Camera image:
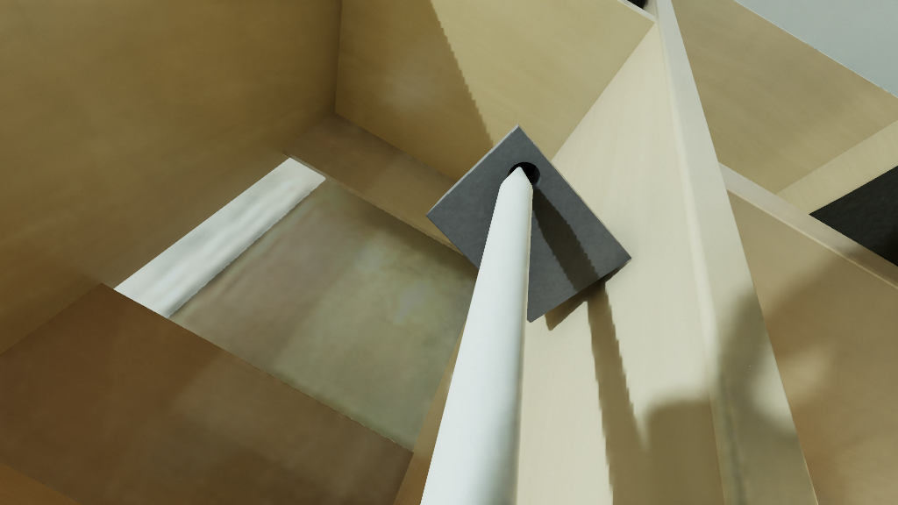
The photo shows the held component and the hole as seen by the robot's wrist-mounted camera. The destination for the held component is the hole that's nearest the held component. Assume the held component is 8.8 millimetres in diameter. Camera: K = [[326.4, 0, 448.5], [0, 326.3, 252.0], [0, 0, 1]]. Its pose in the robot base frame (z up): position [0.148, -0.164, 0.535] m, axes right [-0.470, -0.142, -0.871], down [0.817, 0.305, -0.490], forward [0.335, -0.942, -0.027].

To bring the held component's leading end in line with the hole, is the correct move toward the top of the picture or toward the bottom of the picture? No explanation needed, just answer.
down

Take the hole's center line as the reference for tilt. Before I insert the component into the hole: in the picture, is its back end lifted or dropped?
Dropped

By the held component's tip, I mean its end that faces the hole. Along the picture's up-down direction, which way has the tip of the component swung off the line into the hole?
Upward

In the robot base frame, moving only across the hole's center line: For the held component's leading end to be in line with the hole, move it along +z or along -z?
-z

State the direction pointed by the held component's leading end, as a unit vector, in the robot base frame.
[-0.29, -0.95, 0.06]

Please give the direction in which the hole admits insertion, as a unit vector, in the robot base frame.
[-0.10, -1.00, 0.00]

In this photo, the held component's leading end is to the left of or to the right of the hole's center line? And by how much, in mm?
1.7 mm left

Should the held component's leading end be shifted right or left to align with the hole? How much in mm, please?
1.7 mm right

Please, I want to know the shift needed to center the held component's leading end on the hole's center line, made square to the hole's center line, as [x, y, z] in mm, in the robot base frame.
[2.1, -0.2, -2.9]

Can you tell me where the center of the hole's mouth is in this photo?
x=523, y=179

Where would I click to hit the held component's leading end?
x=519, y=169

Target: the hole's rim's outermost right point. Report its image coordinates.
x=540, y=179

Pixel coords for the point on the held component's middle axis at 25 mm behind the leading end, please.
x=514, y=204

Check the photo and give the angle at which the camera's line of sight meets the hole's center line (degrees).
10

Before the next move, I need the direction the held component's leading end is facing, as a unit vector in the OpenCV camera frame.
[0.22, -0.56, 0.80]

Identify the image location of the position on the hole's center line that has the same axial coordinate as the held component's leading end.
x=523, y=179

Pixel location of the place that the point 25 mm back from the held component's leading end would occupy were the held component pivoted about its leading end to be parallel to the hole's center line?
x=520, y=184

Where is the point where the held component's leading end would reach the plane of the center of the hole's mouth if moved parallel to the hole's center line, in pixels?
x=519, y=168
